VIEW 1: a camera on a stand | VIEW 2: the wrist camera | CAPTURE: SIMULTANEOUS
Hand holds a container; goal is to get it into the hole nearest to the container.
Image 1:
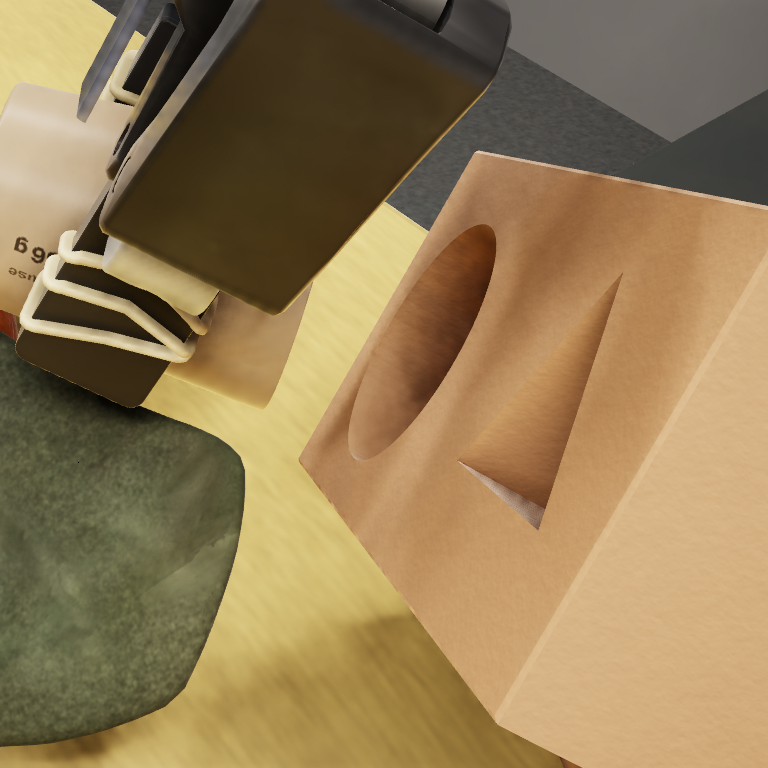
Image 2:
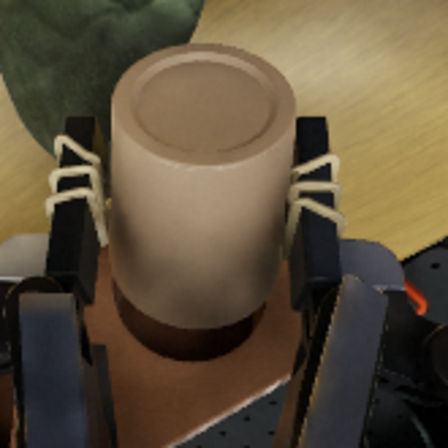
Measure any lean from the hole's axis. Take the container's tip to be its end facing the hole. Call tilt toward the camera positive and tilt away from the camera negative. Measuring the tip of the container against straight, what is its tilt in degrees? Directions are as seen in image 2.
+14°
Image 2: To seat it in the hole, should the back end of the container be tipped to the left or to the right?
right
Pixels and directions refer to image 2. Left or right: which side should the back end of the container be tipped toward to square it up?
Right
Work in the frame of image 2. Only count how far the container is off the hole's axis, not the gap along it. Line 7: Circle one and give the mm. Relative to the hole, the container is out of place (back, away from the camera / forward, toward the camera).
Back, away from the camera, 2 mm
